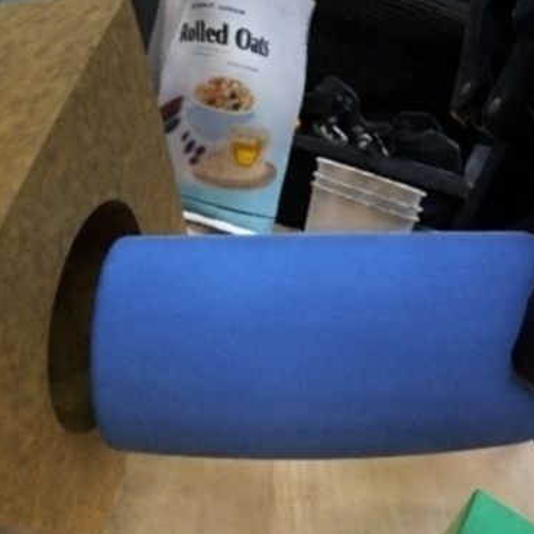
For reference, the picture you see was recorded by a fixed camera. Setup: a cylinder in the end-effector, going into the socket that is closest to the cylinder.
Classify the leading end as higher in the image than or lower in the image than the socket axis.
Lower
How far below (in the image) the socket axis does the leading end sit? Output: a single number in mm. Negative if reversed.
4.0
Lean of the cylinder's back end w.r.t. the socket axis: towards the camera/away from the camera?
Away
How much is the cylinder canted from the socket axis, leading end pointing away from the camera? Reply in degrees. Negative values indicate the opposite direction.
-5
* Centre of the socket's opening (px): [106, 319]
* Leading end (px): [121, 343]
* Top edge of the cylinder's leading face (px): [125, 239]
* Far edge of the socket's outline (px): [139, 327]
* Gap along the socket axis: 3.8 mm
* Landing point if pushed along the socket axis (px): [101, 340]
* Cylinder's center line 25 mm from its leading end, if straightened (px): [260, 367]
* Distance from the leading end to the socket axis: 4.0 mm
